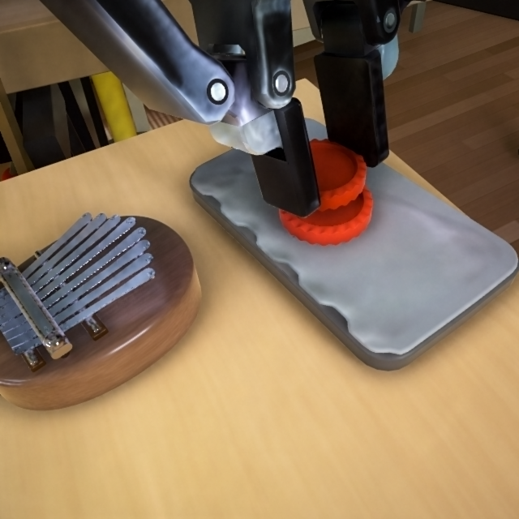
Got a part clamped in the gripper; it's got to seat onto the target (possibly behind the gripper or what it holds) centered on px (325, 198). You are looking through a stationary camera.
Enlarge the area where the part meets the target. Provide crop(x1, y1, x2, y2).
crop(230, 50, 430, 250)
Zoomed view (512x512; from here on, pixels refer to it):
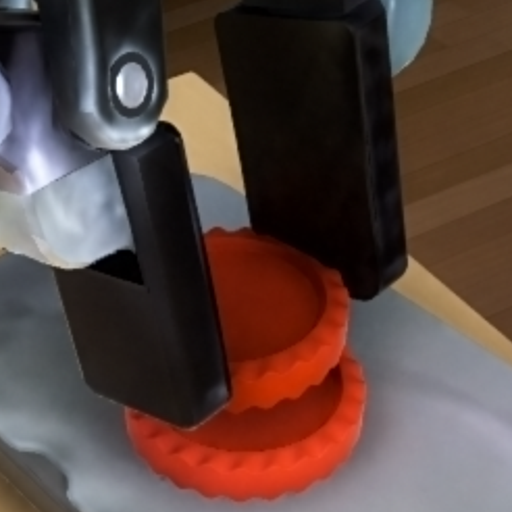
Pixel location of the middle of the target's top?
[243, 381]
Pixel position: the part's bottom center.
[225, 334]
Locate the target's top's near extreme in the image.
[241, 468]
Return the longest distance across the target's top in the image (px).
241
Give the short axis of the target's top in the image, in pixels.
163
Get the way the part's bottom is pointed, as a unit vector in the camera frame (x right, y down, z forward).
[0.08, 0.65, 0.75]
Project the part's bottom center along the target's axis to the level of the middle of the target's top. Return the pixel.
[225, 347]
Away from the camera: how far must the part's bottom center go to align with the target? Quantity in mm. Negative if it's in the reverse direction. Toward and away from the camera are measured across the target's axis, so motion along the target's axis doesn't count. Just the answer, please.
-6.6
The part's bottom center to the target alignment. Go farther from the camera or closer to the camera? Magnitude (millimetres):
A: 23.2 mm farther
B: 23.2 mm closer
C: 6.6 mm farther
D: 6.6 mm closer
D
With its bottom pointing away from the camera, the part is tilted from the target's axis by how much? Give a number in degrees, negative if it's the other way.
-1
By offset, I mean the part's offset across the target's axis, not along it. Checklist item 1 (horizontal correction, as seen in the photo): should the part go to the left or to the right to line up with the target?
Right
